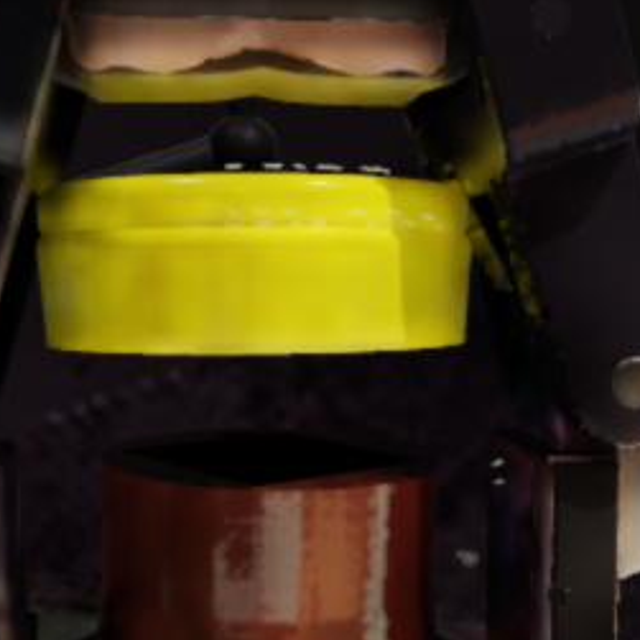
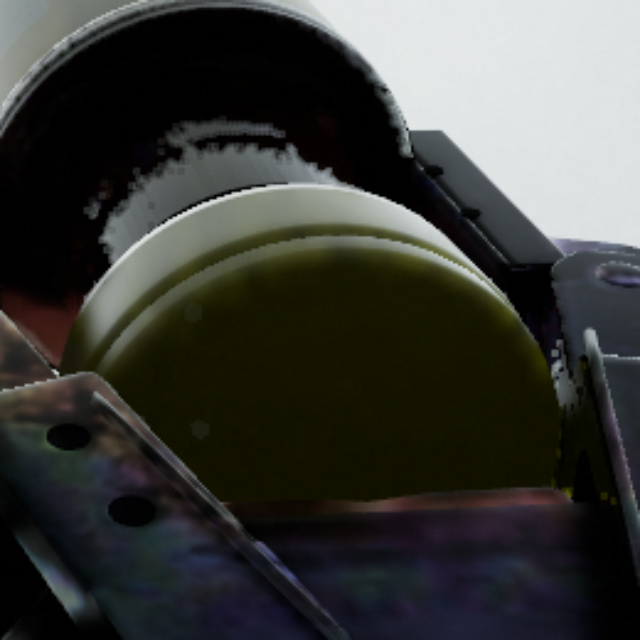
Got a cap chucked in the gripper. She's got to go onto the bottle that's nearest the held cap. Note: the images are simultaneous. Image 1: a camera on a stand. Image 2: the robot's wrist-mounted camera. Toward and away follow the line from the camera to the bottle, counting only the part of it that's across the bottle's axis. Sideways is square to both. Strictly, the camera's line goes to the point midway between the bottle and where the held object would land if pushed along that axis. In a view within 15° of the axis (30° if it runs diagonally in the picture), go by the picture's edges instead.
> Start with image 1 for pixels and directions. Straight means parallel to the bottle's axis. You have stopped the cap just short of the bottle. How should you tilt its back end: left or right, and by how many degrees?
Right, 2.0°

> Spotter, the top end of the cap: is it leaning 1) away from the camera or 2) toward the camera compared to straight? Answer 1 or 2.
1

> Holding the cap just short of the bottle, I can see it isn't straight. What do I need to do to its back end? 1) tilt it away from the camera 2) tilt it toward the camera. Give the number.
2

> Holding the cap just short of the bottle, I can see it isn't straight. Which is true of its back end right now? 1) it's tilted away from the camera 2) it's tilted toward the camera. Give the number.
1

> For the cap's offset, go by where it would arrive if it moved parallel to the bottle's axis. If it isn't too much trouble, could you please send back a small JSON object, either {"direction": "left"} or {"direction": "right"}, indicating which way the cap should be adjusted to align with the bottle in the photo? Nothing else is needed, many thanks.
{"direction": "right"}

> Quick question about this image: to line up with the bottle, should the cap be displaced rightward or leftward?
It should be displaced rightward.

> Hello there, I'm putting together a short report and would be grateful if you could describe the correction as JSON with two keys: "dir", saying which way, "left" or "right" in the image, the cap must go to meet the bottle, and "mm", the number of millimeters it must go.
{"dir": "right", "mm": 1.3}

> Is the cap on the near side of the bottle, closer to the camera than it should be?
No
